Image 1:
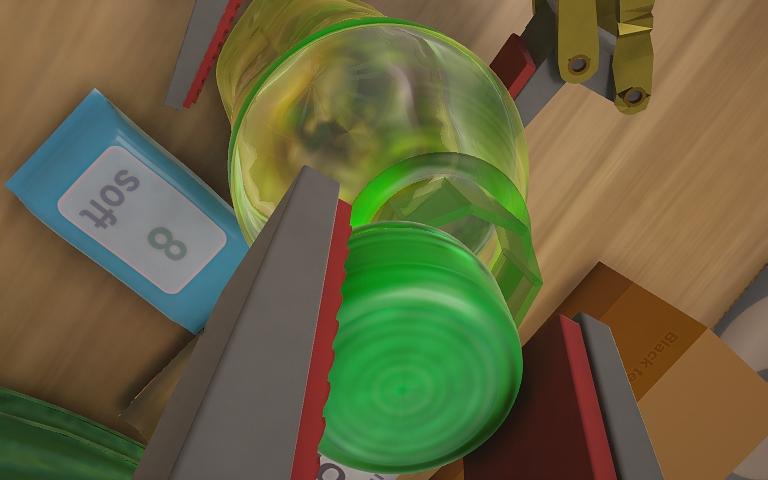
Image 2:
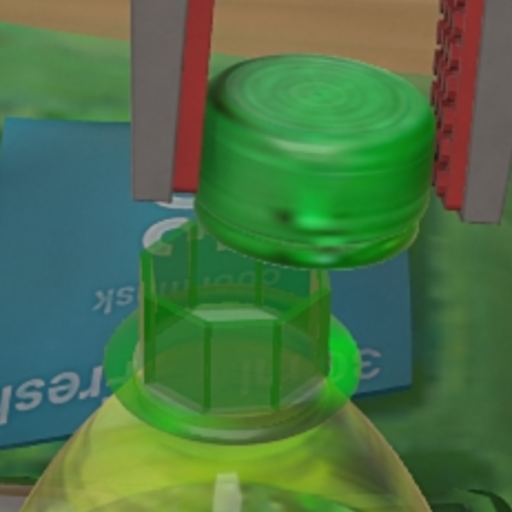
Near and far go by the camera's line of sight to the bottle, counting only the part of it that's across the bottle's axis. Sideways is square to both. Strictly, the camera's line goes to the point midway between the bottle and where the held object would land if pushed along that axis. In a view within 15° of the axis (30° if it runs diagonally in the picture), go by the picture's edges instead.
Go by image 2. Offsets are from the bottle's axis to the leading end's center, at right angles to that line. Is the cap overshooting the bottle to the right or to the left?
right
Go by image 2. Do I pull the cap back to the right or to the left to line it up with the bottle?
left
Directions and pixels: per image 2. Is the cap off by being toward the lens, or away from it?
Away from the lens, 7 mm.
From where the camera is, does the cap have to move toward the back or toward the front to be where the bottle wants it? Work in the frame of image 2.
front
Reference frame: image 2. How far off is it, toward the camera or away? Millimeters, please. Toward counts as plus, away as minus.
-7 mm
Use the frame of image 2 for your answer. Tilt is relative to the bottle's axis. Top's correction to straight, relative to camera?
9° toward the camera.
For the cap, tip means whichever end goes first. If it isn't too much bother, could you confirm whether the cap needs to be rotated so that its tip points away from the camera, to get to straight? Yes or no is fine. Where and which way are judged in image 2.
Yes
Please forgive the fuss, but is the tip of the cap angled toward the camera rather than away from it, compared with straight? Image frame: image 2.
Yes
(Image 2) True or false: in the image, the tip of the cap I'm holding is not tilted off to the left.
False
